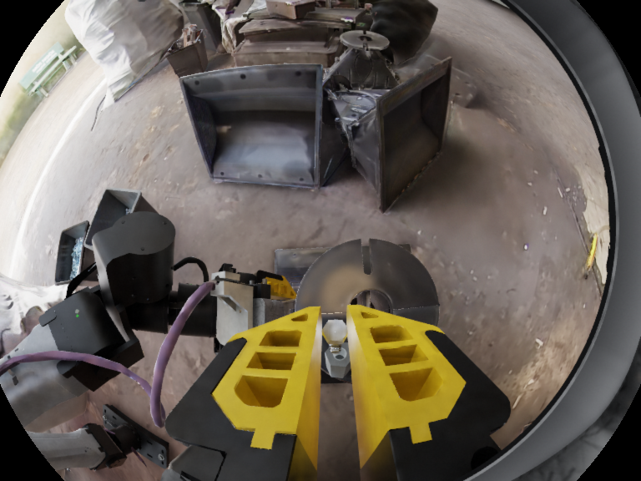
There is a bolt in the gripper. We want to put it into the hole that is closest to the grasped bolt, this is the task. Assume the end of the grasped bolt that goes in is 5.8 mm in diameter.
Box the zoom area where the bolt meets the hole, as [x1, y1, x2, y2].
[290, 300, 390, 400]
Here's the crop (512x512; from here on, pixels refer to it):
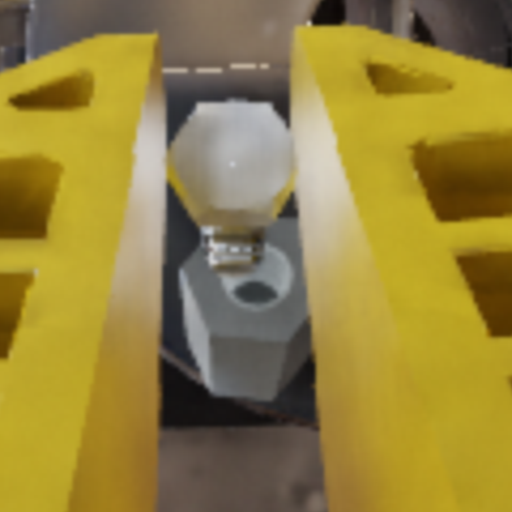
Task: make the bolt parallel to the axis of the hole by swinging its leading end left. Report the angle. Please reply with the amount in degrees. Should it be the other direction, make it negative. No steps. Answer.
0
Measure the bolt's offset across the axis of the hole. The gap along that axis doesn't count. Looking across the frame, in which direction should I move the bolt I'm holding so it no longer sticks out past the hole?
To the right.
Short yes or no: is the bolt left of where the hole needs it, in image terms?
Yes
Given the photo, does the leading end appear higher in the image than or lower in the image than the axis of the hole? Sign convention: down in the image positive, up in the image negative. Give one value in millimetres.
2.2
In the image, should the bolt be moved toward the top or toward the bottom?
Top
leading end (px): (233, 252)
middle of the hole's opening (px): (257, 276)
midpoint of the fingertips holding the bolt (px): (227, 81)
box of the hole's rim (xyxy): [226, 248, 287, 305]
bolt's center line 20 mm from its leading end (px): (234, 173)
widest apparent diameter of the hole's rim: 61 px
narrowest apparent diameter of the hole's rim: 57 px
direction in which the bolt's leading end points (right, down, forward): [0.05, 0.71, 0.70]
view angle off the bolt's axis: 19°
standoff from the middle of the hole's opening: 17.4 mm
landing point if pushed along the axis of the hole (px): (231, 296)
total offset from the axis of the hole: 3.6 mm
